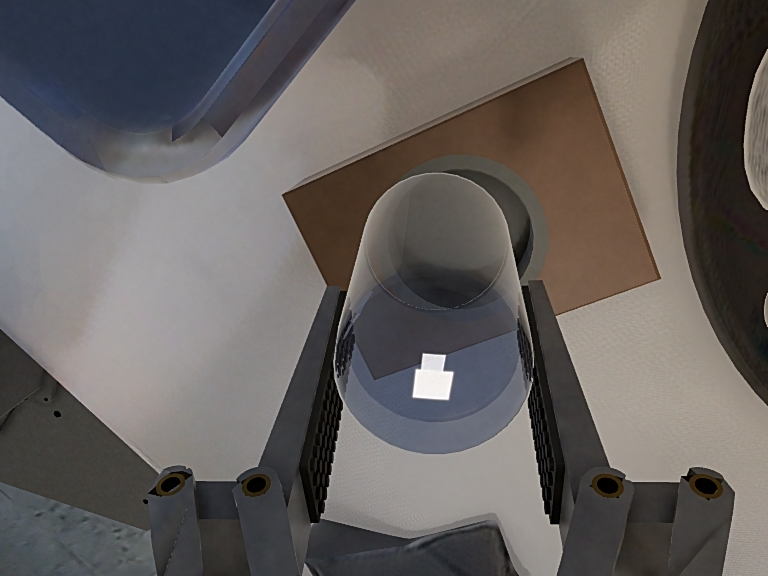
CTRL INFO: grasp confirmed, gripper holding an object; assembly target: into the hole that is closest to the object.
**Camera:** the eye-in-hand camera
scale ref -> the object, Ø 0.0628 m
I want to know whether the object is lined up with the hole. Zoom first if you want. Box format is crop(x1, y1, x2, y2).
crop(320, 140, 620, 440)
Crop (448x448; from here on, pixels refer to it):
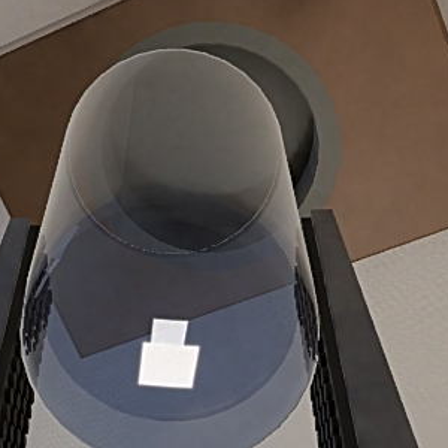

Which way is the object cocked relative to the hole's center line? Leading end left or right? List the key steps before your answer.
Leading end at [172, 156]
50 mm back along its center line: [171, 213]
If it were straight, that would be at [158, 212]
The difference has a component of 12.4 px right
At about 4.14 px/mm, that's 12.4 / 4.14 = 3.0 mm
Its tail end leans asin(3.0 / 50) = 3° that way, so its leading end points left
So: left

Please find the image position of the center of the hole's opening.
[208, 151]

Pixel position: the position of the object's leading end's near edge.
[191, 49]

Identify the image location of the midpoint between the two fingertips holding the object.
[170, 253]

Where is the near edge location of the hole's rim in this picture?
[228, 44]

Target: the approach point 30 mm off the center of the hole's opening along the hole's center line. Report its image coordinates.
[204, 181]

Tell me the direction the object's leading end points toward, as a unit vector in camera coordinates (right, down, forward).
[0.08, -0.34, 0.94]

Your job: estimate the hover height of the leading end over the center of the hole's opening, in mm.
7.5 mm

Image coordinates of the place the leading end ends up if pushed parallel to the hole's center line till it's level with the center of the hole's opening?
[174, 149]

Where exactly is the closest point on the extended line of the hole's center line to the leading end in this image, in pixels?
[207, 158]

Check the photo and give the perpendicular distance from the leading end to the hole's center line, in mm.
10.1 mm
